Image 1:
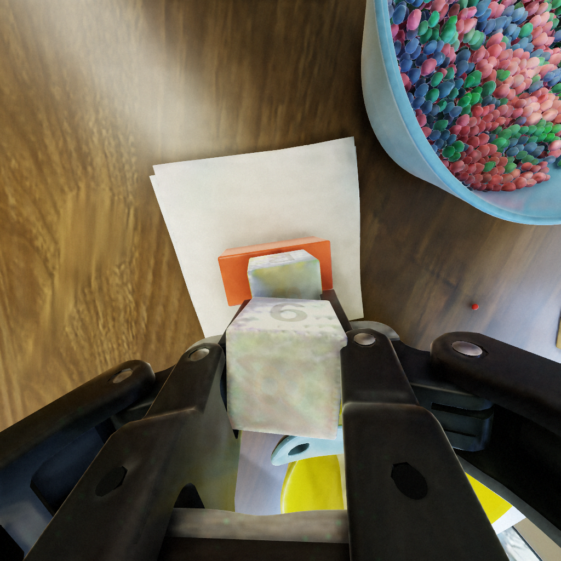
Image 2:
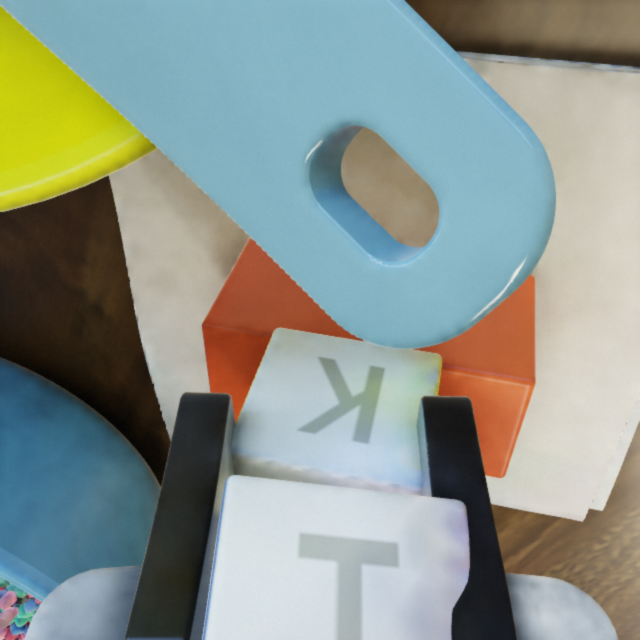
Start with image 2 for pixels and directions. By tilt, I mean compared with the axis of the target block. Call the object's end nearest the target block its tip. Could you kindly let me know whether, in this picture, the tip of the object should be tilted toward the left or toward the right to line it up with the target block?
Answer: The tip should be tilted toward the right.
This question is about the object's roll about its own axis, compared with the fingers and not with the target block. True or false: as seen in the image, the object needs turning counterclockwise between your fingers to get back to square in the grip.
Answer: True
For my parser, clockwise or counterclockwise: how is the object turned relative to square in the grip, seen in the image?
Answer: clockwise
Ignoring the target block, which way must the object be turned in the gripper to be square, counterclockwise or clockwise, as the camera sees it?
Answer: It must be turned counterclockwise in the gripper.
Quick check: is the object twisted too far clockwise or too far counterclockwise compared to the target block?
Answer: clockwise
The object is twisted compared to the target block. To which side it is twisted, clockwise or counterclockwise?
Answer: Clockwise
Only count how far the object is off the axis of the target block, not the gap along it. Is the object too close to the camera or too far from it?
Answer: Too close
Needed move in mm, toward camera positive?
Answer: -11 mm
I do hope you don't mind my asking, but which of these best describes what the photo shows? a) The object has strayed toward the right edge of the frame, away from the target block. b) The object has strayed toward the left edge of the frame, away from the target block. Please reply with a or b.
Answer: a
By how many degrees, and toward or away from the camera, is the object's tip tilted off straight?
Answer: 5.4 degrees, toward the camera.
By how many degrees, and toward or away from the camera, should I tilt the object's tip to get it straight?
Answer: 5.4 degrees, away from the camera.
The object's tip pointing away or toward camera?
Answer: toward
